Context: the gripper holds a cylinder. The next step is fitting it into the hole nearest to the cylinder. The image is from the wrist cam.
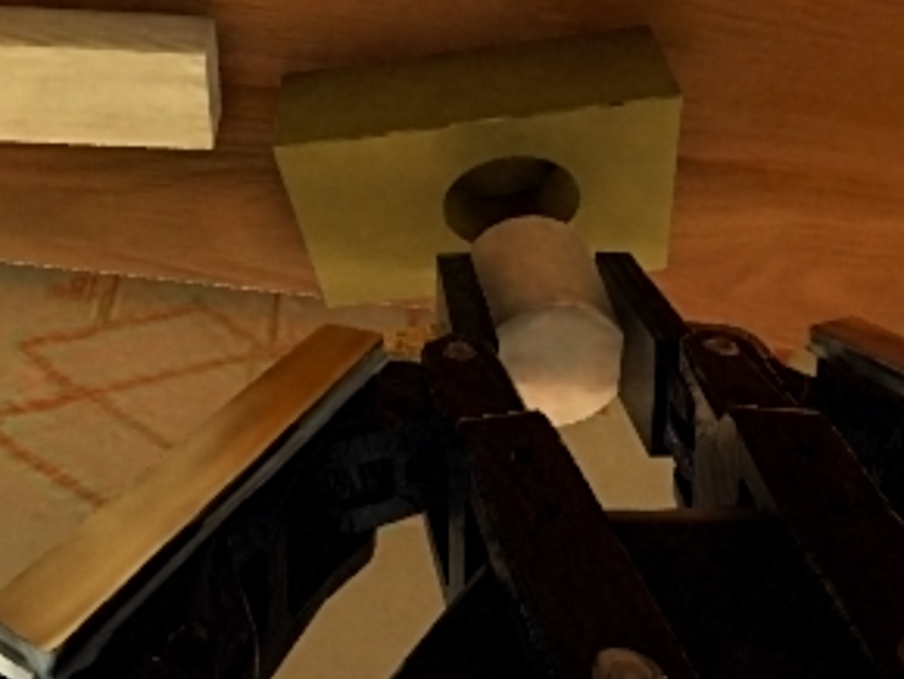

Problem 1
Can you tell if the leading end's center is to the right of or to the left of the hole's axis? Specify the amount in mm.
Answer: 1 mm right
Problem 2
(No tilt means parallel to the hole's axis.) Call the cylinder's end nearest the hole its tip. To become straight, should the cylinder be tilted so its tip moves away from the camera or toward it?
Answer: It should be tilted so its tip moves toward the camera.
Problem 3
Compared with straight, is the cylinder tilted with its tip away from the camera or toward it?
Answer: It's tilted with its tip away from the camera.
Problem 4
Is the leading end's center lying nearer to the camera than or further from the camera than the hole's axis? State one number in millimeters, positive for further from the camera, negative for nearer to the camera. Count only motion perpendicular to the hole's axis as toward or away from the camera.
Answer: 3
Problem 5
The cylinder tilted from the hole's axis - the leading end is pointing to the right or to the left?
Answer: Left
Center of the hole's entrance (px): (511, 204)
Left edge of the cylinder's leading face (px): (461, 284)
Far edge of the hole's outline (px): (519, 247)
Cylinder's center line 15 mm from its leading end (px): (539, 316)
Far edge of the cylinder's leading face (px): (537, 323)
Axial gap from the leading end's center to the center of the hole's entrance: 17 mm
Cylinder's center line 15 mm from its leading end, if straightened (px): (538, 332)
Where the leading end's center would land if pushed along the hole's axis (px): (515, 213)
